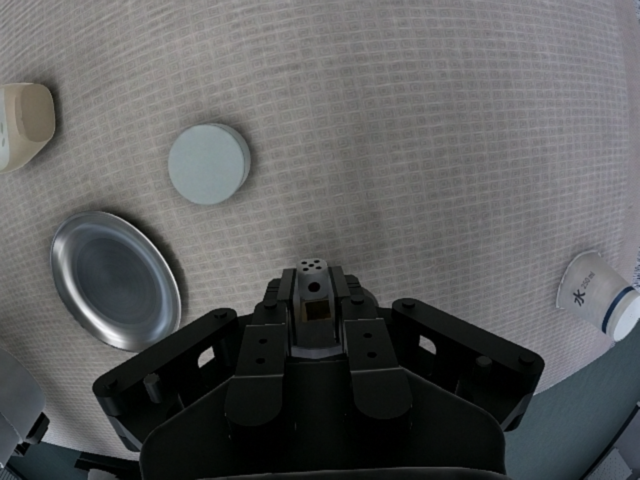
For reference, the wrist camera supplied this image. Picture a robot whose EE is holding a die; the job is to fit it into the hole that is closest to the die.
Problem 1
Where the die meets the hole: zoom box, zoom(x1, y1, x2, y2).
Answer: zoom(270, 250, 370, 350)
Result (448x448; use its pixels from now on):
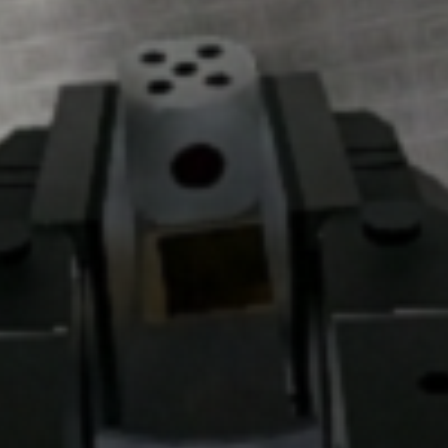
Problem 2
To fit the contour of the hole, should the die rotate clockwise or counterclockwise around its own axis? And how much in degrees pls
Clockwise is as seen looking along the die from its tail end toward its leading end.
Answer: Clockwise, 6 degrees
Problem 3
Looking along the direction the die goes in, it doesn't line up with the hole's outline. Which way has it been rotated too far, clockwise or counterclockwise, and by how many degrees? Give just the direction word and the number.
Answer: counterclockwise 6
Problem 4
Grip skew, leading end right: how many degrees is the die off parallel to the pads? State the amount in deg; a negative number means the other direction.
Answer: 0
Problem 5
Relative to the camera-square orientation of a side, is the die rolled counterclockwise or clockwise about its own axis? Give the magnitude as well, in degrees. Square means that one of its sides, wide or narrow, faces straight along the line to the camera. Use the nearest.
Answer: Counterclockwise, 5 degrees
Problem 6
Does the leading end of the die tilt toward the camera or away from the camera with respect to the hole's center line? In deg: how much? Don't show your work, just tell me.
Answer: Away, 4 degrees
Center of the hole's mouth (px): x=227, y=266
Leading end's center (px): x=193, y=186
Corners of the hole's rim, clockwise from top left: x=155, y=236, x=295, y=218, x=307, y=298, x=154, y=318
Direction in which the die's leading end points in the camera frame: [0.04, 0.90, 0.43]
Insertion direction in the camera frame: [0.13, 0.92, 0.38]
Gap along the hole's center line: 14.7 mm
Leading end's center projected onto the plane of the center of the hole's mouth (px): x=209, y=284
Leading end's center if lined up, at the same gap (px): x=212, y=169
